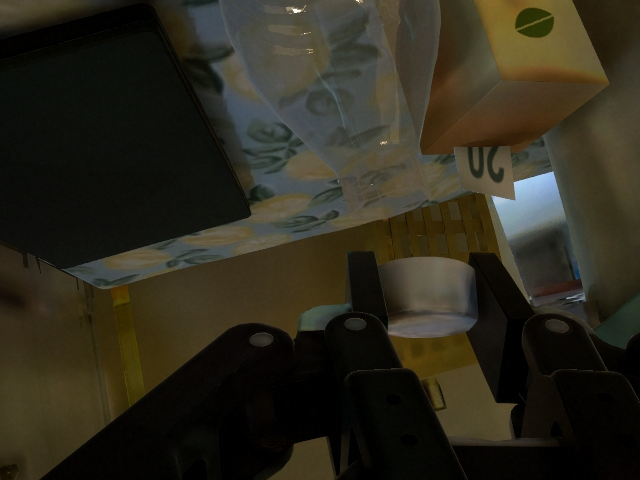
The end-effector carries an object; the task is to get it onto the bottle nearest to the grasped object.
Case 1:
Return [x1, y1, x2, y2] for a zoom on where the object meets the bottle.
[270, 120, 520, 370]
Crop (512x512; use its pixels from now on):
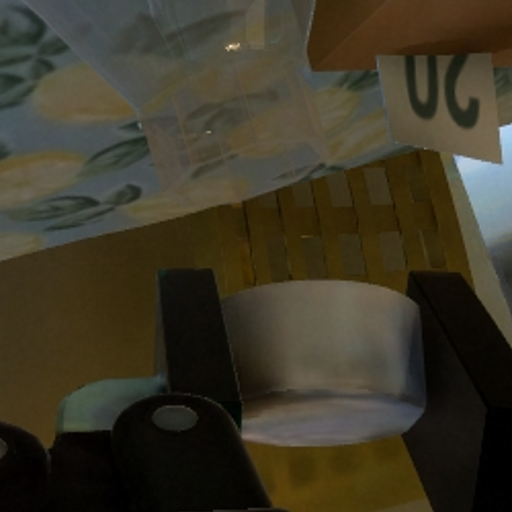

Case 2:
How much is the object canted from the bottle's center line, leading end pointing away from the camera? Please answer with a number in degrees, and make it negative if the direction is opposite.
8

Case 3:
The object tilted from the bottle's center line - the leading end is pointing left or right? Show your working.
Leading end at x=309, y=315
10 mm back along its center line: x=313, y=390
If it were straight, that would be at x=332, y=390
The difference has a component of 18.2 px left
At about 8.05 px/mm, that's 18.2 / 8.05 = 2.3 mm
Its tail end leans asin(2.3 / 10) = 13° that way, so its leading end points right
=> Right

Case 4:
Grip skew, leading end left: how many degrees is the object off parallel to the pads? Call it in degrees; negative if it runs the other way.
0

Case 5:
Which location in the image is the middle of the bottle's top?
x=246, y=174

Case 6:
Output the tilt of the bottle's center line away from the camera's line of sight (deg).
72°

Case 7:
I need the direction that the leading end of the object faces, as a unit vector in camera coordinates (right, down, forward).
[0.01, -0.93, 0.38]

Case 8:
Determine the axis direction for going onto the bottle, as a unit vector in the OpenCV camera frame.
[-0.24, -0.93, 0.29]

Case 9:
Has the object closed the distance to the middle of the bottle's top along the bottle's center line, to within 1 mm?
No

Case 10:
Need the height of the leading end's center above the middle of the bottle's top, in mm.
20.4 mm
